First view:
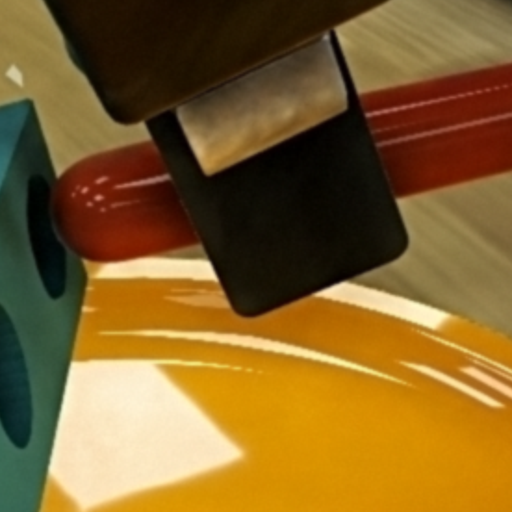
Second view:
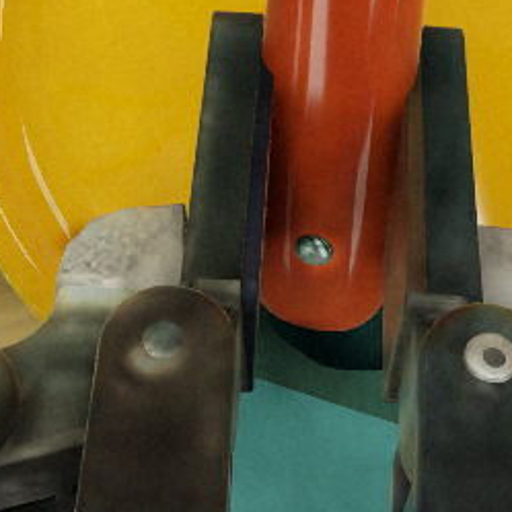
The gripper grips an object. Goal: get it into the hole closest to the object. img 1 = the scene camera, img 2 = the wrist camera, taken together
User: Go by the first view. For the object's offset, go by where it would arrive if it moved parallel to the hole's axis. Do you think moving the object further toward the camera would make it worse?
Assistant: No
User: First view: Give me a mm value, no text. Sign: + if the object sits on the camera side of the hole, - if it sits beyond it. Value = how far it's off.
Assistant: -2.4
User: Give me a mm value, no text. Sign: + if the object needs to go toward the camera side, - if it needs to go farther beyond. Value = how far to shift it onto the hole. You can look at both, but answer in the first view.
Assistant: 2.4
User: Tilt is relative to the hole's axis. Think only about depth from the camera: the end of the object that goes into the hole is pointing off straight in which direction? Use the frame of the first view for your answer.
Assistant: Toward the camera
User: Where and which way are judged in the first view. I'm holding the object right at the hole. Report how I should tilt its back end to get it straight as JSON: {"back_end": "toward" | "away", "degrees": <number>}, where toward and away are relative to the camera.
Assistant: {"back_end": "toward", "degrees": 13}
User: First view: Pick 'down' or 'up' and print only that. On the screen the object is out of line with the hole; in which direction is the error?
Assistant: up
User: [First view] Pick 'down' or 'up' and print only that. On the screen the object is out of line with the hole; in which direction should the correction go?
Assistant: down
